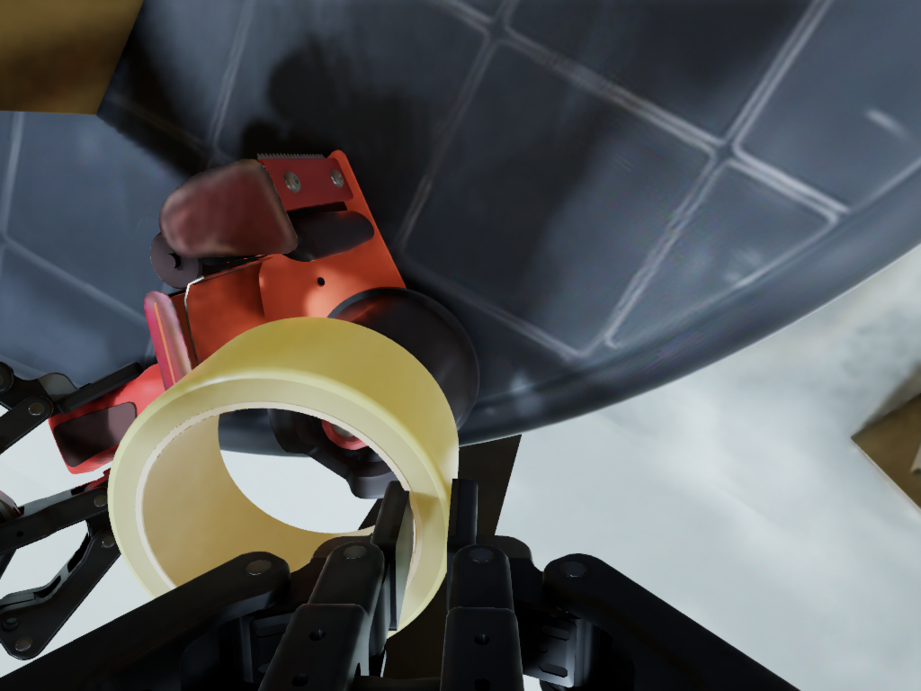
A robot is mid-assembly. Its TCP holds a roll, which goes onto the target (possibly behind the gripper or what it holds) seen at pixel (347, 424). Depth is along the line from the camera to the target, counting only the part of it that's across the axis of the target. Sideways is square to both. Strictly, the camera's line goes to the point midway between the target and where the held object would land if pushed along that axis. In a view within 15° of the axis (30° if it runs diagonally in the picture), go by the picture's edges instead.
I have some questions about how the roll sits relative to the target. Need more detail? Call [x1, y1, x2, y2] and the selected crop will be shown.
[90, 180, 540, 630]
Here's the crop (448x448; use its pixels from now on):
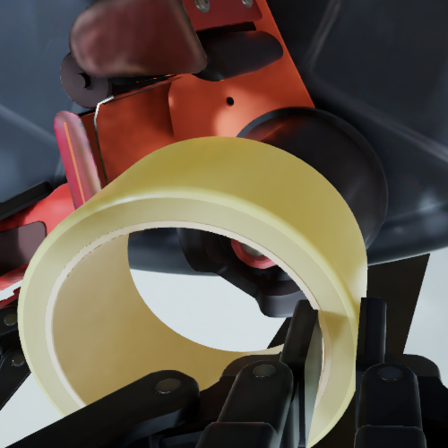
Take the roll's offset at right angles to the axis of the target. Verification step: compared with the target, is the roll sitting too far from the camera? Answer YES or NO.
YES
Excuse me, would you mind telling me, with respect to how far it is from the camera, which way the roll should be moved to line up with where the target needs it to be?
Nearer the camera
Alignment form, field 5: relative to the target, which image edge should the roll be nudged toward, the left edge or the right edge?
Right edge
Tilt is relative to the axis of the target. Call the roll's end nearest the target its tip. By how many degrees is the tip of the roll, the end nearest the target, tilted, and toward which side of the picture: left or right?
9.4° to the left
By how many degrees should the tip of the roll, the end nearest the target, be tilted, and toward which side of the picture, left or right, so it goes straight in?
9.4° to the right
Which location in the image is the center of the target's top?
x=256, y=243
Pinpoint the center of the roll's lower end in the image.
x=232, y=264
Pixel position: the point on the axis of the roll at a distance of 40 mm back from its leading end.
x=198, y=331
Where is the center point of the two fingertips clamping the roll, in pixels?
x=341, y=331
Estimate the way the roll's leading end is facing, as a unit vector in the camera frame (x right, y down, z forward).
[0.02, -0.33, 0.94]
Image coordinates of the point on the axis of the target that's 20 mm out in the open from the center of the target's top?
x=233, y=268
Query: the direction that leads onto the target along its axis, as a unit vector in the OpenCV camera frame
[0.23, -0.31, 0.92]
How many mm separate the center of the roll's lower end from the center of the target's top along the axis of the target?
12.5 mm
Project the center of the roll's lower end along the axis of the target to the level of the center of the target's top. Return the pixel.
x=247, y=248
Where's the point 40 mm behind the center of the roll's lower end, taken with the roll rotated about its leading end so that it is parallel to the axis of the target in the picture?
x=171, y=327
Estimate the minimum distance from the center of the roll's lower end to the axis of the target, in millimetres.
5.0 mm
